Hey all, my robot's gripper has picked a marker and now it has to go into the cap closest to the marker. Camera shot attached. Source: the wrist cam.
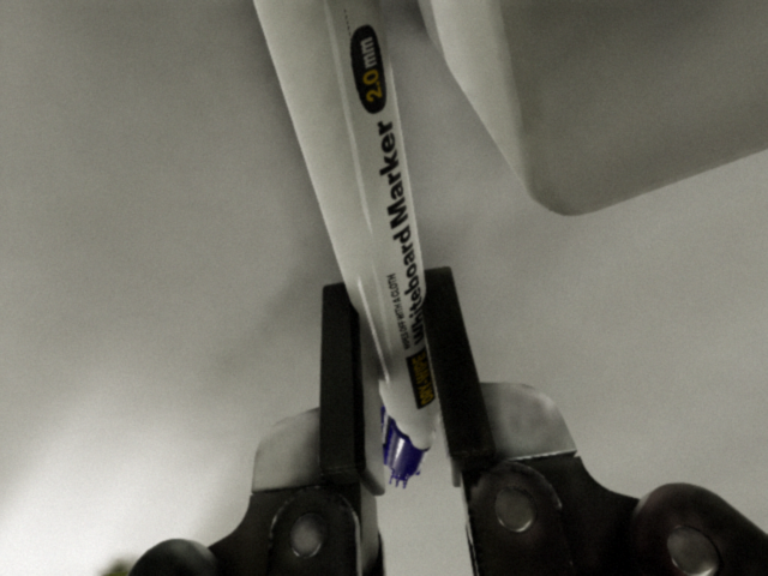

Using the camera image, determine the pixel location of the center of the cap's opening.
(414, 421)
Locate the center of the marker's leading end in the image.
(425, 449)
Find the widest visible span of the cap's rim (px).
39 px
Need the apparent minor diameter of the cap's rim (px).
34 px
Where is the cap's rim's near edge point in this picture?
(408, 438)
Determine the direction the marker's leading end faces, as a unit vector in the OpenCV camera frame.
[0.18, 0.73, 0.65]
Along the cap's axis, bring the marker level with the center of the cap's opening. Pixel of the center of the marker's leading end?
(421, 461)
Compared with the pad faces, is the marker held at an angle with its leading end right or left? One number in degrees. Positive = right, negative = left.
0.8
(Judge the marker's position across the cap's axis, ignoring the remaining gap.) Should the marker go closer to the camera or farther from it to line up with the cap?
Farther
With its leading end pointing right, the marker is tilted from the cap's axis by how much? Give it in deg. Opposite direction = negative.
15.1
